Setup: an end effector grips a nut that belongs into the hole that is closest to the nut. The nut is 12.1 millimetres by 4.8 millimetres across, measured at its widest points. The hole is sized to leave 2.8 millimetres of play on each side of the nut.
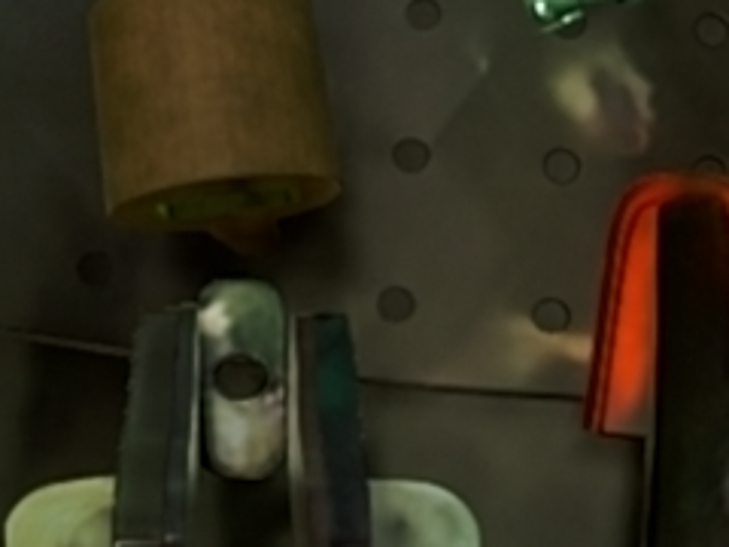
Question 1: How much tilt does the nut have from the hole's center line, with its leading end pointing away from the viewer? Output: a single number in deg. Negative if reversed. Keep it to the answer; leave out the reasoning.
-2
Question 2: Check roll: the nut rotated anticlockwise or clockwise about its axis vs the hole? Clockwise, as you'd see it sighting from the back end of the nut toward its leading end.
Clockwise
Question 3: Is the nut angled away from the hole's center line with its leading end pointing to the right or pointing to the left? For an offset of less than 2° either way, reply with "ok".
Right
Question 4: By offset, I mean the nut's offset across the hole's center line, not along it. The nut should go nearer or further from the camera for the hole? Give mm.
Further, 3.7 mm.
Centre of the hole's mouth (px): (225, 204)
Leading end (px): (238, 280)
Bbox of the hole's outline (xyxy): [154, 186, 293, 221]
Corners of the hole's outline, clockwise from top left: (154, 206), (286, 186), (293, 202), (168, 221)
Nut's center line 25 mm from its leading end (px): (243, 470)
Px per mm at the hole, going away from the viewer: 1.6
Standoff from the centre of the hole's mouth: 11.3 mm
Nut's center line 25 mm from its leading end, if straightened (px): (262, 469)
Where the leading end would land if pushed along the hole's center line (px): (228, 198)
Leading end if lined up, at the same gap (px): (235, 285)
